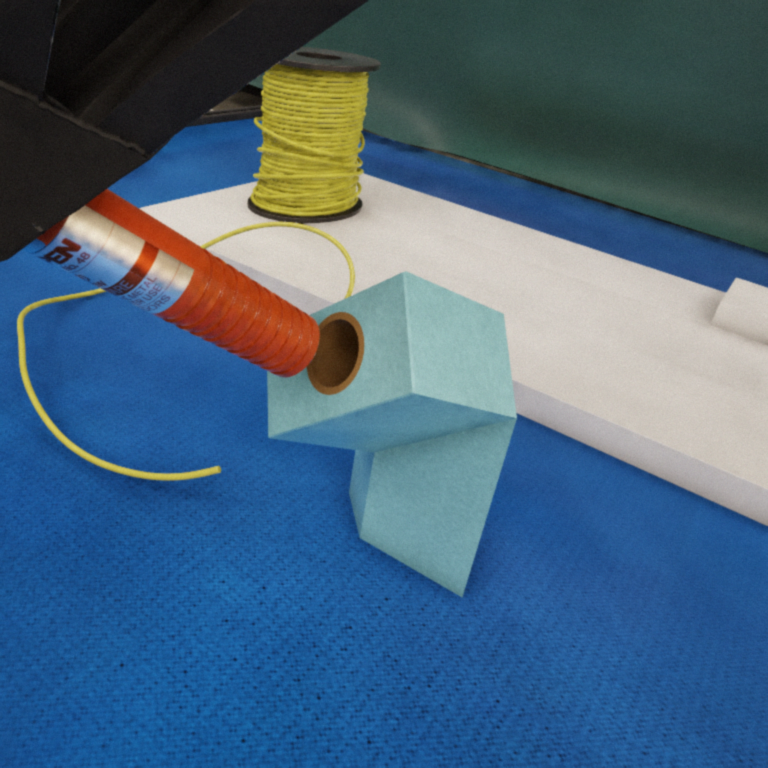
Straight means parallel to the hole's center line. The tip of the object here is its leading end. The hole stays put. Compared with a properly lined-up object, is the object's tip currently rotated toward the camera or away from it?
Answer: The tip is rotated 4° away from the camera.
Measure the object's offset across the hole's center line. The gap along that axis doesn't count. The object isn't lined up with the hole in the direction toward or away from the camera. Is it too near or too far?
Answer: Too far
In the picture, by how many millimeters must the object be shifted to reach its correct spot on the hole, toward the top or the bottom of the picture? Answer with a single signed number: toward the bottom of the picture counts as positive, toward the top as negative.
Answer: -1 mm
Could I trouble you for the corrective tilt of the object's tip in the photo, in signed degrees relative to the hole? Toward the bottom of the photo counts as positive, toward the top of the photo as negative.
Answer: -11°
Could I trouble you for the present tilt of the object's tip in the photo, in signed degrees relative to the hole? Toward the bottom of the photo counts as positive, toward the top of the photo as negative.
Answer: +11°
